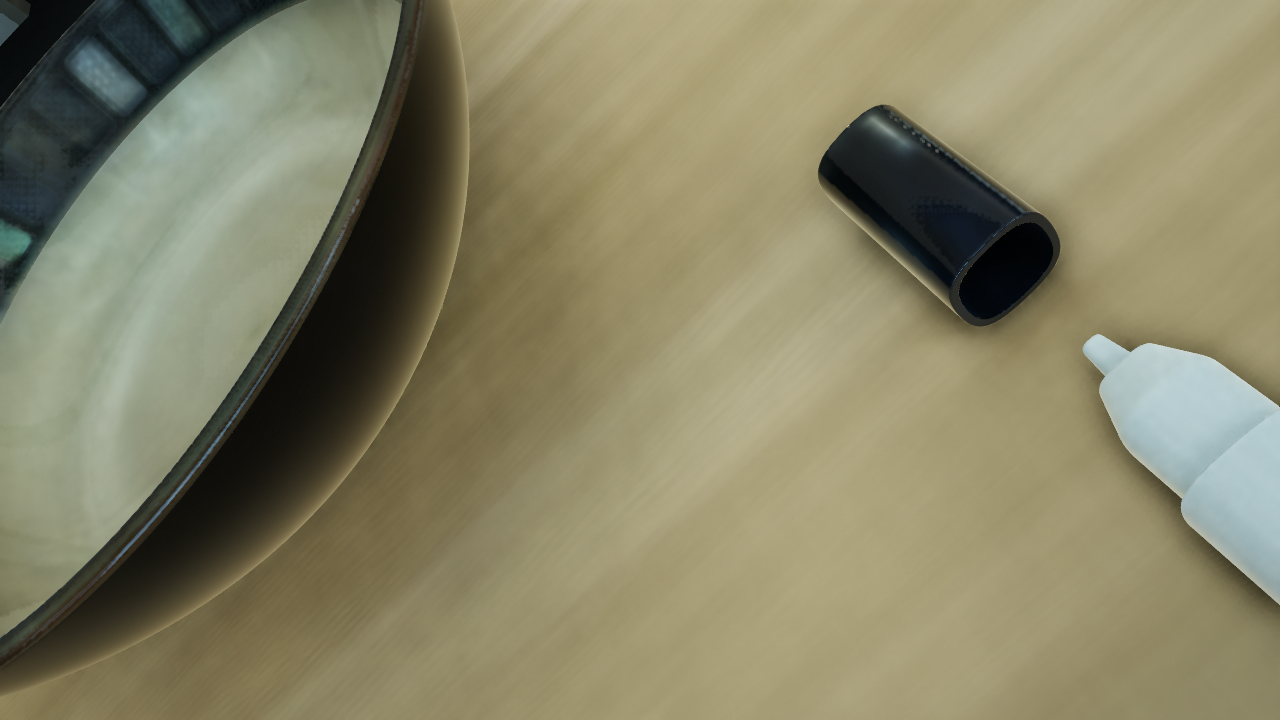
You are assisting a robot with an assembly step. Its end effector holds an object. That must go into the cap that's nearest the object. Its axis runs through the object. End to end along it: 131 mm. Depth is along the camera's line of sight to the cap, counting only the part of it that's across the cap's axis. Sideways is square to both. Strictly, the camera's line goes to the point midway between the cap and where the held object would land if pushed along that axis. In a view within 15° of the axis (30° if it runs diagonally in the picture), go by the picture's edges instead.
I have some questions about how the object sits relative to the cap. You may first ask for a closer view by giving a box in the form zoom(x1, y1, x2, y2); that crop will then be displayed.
zoom(780, 100, 1270, 590)
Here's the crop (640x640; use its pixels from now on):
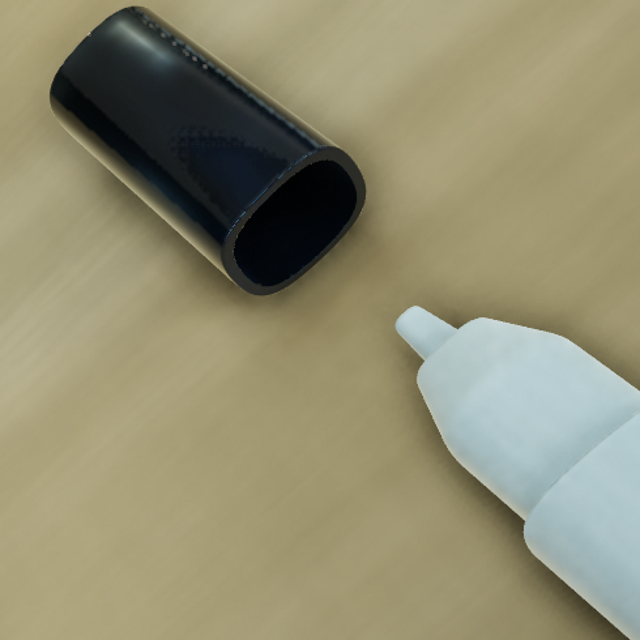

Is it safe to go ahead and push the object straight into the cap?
Yes. It's lined up and straight, so slide it straight in.

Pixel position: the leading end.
[403, 315]

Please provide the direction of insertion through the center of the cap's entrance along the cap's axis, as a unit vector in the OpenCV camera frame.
[-0.42, -0.61, 0.67]

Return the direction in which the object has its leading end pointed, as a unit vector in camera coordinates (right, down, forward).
[-0.41, -0.60, 0.69]

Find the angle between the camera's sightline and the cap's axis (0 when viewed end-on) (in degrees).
58°

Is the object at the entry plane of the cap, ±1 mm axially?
No

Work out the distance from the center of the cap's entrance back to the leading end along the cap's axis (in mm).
15.6 mm

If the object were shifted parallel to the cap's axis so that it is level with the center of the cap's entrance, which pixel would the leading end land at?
[300, 231]

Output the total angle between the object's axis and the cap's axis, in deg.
1°
